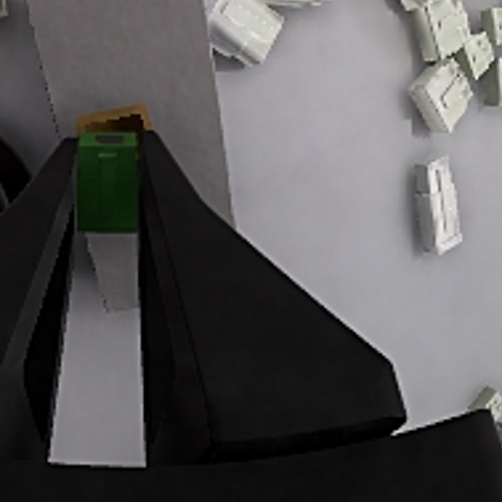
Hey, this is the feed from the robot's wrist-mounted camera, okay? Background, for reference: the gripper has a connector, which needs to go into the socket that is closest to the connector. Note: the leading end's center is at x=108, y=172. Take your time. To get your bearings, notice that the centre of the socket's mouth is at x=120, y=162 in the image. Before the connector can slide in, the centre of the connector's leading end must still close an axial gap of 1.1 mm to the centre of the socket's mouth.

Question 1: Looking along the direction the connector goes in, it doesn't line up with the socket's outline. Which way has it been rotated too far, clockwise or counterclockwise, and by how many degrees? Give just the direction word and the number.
clockwise 11
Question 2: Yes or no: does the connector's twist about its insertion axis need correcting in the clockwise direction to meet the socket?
No
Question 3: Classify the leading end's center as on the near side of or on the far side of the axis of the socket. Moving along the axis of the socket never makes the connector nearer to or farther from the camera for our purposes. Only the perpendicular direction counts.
far side
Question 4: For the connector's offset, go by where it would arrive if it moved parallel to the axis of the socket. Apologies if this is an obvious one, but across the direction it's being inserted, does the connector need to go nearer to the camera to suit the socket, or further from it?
nearer
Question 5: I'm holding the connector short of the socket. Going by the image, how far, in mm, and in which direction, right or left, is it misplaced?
3.1 mm, left
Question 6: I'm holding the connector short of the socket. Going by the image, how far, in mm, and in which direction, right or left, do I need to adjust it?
3.1 mm, right
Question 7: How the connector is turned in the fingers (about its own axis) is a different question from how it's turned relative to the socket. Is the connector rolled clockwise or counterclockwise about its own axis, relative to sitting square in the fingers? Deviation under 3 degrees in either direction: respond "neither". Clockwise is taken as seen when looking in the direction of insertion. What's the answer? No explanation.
neither
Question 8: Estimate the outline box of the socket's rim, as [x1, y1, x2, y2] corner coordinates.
[84, 114, 161, 206]
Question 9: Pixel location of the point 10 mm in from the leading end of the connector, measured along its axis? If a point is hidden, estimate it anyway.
x=107, y=194
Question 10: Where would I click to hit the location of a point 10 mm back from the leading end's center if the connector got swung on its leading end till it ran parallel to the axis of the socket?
x=110, y=195
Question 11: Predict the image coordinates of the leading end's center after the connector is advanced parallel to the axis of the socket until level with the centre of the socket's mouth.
x=107, y=170
